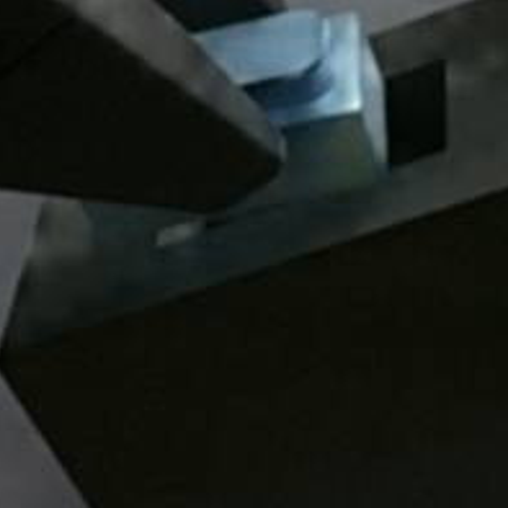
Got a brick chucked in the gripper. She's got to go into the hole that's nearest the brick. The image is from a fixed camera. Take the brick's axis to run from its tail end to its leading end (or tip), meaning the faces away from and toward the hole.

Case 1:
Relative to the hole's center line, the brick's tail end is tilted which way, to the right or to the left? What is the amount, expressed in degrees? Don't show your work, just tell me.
Right, 5°

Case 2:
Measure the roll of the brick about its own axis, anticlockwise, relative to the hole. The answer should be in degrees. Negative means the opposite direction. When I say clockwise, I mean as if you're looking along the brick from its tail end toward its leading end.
0

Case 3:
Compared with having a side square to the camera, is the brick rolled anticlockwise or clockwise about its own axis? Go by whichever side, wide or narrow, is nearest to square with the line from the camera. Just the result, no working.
Clockwise

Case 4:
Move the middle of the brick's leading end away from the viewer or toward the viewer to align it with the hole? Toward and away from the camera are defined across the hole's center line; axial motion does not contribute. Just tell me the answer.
Away

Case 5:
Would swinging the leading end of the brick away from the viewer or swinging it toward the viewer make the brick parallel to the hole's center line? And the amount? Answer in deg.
Toward, 11°

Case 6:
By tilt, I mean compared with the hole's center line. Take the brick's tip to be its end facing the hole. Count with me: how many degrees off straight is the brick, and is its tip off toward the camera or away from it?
11 degrees, away from the camera.
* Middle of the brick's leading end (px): (242, 160)
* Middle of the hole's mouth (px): (303, 151)
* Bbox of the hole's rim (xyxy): [155, 57, 447, 248]
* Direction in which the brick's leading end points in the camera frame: [0.28, 0.77, 0.57]
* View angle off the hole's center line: 60°
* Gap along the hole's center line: 4.9 mm
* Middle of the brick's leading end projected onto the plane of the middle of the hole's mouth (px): (261, 195)
